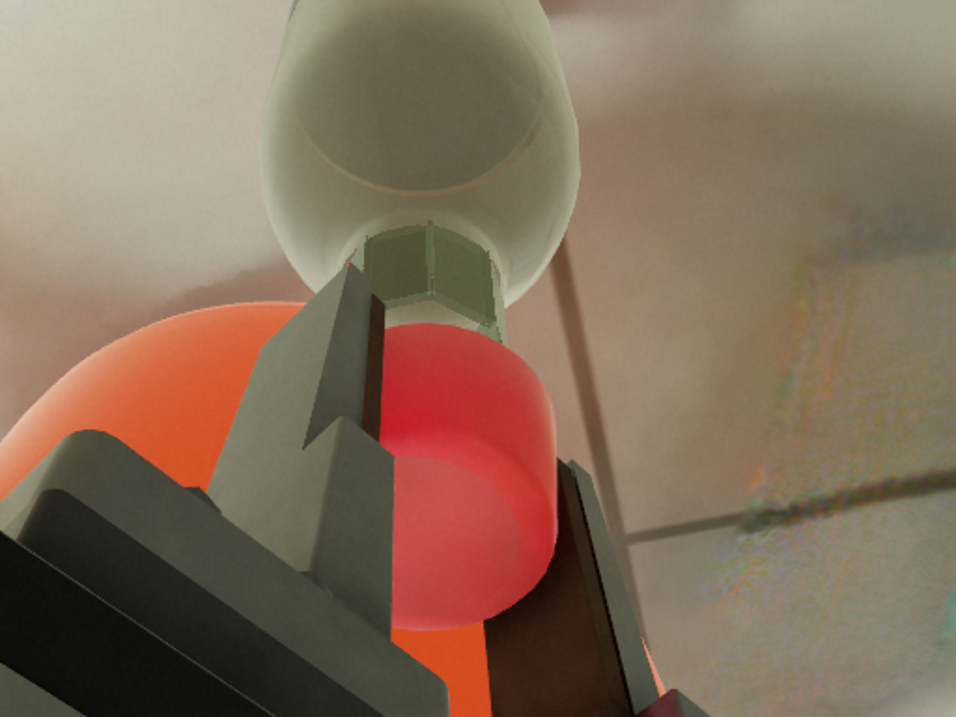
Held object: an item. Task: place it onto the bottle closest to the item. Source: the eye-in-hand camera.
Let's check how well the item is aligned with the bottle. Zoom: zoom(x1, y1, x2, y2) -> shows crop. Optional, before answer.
zoom(220, 200, 710, 690)
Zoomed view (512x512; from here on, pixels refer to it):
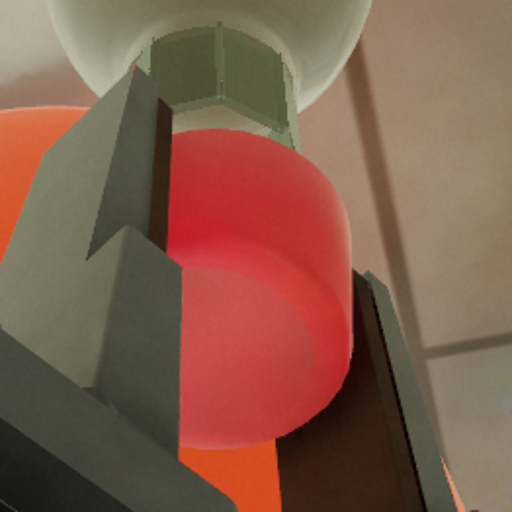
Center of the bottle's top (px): (208, 177)
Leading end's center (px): (222, 230)
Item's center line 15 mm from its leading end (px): (211, 308)
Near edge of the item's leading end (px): (223, 123)
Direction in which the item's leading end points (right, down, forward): [0.05, -0.53, 0.85]
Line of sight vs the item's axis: 36°
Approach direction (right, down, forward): [-0.04, -0.57, 0.82]
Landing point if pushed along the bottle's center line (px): (221, 163)
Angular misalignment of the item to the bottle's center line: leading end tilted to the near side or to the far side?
Far side
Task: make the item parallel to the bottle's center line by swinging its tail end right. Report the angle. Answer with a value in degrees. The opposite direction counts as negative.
5
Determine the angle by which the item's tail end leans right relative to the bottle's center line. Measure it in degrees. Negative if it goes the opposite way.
-5
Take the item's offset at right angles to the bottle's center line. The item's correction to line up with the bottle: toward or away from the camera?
Away
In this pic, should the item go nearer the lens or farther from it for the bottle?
Farther
